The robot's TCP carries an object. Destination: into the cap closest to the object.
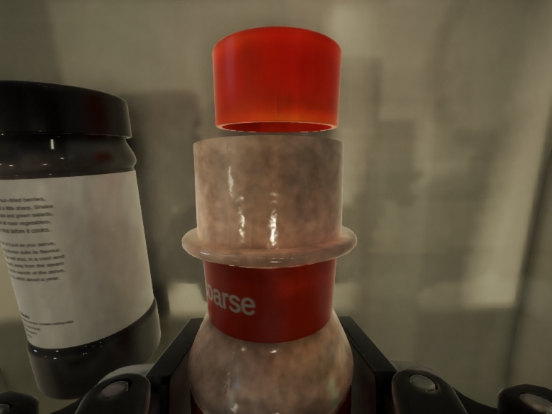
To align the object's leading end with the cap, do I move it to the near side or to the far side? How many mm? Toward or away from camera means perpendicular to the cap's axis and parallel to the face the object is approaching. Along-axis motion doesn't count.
Can't tell exactly from this view: somewhere between 21.0 mm to the far side and 37.0 mm to the far side. A closer look or another angle would help.
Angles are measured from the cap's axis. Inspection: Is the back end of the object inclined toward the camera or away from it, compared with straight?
The back end is inclined 6° toward the camera.
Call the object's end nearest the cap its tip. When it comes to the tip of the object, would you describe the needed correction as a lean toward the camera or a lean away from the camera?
Toward
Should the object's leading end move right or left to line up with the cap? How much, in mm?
2.3 mm right
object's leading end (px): [269, 147]
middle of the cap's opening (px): [276, 128]
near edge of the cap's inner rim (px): [277, 121]
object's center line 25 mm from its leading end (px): [270, 240]
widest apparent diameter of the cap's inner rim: 111 px
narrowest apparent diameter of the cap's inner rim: 10 px
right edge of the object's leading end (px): [341, 146]
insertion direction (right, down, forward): [0.00, -0.98, -0.21]
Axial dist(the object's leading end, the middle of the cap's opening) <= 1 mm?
no
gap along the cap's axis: 7.0 mm
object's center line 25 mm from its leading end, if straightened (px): [269, 238]
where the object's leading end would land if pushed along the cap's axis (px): [269, 118]
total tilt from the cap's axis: 6 deg
